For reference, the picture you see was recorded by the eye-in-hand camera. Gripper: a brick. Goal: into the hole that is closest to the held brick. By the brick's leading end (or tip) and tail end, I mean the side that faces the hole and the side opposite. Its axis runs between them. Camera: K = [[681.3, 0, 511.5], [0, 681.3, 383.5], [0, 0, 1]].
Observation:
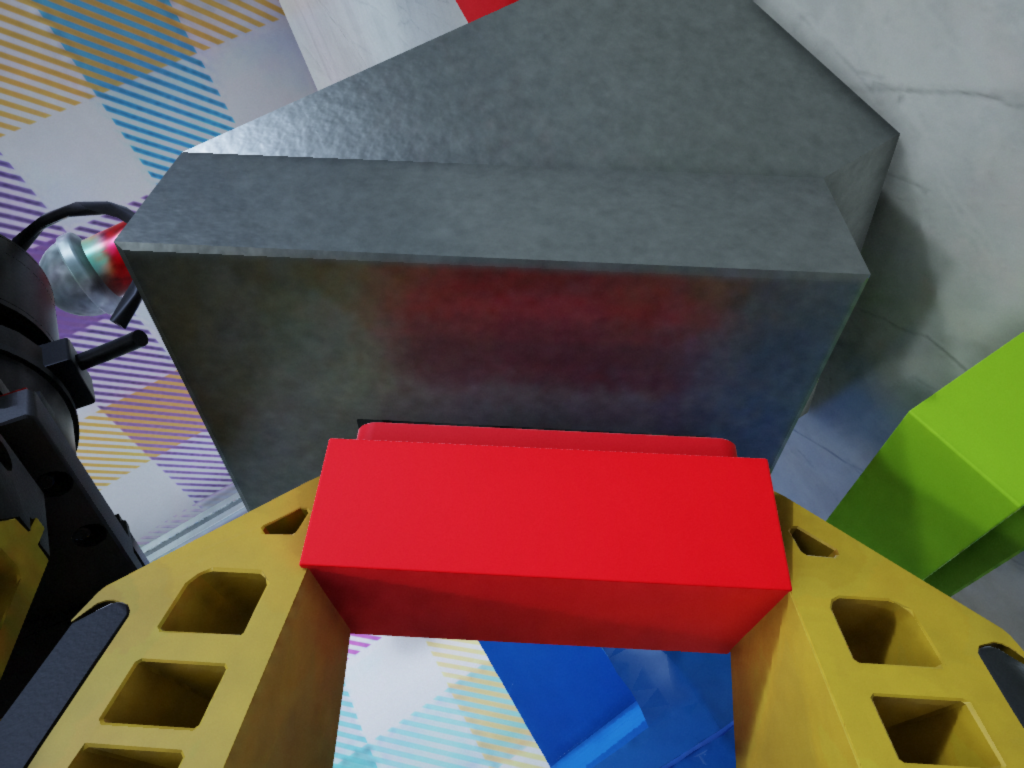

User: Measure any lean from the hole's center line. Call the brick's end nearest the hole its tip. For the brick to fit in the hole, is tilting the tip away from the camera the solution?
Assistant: Yes
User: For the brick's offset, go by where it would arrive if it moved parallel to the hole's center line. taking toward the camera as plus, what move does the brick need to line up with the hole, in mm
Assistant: -19.5 mm
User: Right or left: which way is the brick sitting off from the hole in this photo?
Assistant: right
